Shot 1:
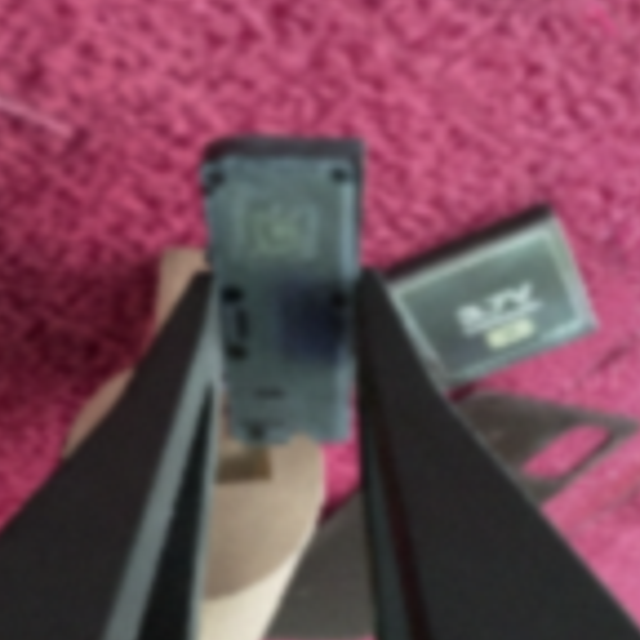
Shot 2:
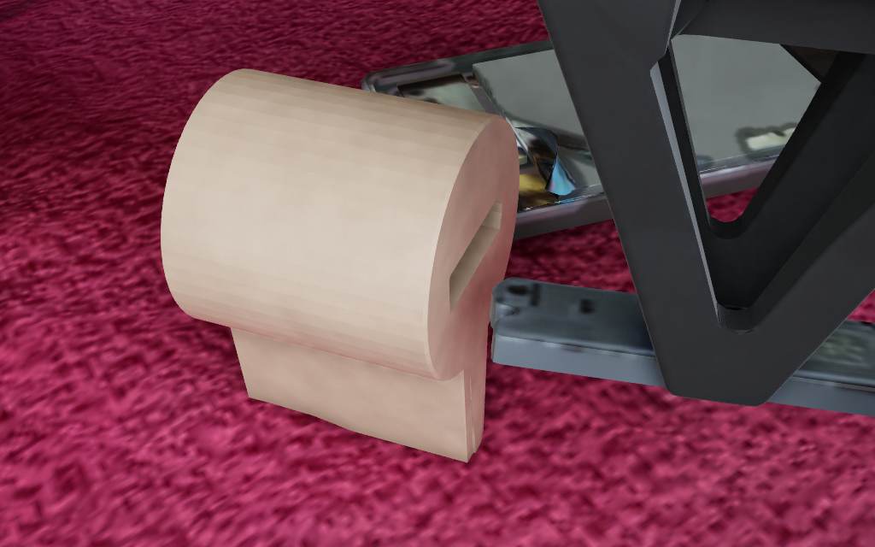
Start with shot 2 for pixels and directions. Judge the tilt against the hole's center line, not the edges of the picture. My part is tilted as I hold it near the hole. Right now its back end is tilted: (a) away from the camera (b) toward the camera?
a

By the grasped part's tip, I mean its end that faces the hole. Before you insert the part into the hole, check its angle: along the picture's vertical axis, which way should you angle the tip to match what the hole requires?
Up

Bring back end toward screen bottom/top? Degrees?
Toward screen bottom, 6°

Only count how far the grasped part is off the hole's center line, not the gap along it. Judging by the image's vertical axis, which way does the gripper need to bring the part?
Up

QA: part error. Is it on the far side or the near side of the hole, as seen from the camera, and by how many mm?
Near side, 11.2 mm

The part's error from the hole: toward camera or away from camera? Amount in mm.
Toward camera, 11.2 mm.

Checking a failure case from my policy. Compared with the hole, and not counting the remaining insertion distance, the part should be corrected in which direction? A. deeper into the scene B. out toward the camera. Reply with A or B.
A
